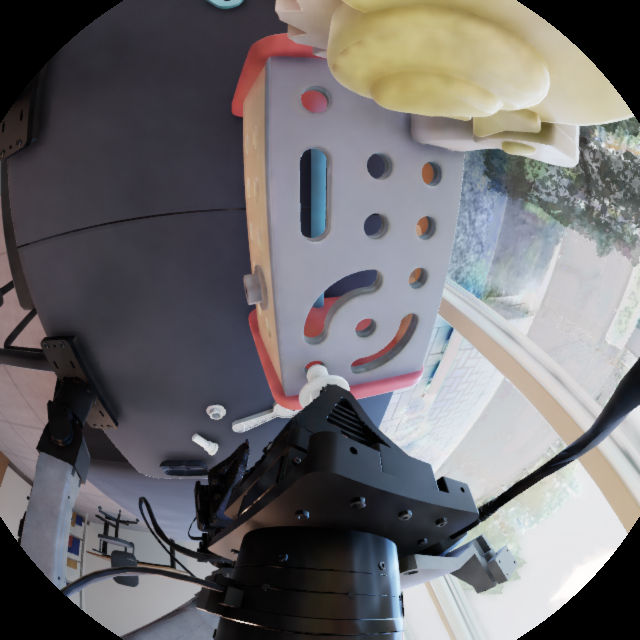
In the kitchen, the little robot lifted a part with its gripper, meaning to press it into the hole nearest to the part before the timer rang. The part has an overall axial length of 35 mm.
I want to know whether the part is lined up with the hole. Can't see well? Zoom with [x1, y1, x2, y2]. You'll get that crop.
[280, 320, 380, 420]
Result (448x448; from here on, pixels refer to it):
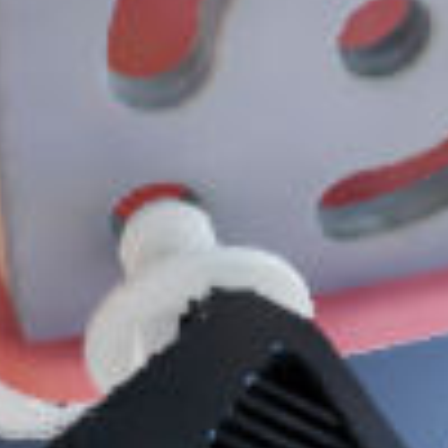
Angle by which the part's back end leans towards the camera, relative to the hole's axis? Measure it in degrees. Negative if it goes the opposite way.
0.8
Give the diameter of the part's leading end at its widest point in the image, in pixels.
84 px
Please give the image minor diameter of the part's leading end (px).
60 px
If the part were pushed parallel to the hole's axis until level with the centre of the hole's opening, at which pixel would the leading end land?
(160,227)
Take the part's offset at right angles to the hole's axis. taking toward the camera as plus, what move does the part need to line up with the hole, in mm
+1.8 mm
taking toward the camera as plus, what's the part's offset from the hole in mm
-1.8 mm
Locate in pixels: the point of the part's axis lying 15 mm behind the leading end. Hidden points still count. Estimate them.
(184,293)
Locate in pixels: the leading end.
(161,229)
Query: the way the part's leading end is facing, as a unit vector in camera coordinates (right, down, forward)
[-0.24, -0.51, 0.83]
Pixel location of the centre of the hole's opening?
(156,220)
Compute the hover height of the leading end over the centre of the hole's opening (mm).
0.6 mm
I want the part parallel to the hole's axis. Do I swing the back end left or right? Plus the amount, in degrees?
0.0°
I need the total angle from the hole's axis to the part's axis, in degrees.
0.8°
